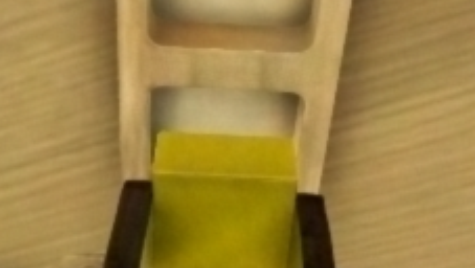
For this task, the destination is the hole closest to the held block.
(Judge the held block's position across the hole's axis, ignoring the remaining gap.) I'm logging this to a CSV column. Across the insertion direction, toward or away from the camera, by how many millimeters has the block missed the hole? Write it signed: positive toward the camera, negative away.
5.2
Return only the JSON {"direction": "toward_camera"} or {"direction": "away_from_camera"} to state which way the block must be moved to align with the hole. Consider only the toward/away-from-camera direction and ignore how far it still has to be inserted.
{"direction": "away_from_camera"}
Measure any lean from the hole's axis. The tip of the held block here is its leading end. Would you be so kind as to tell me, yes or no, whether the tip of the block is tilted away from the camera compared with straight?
Yes
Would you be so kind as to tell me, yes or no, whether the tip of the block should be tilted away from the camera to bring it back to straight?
No
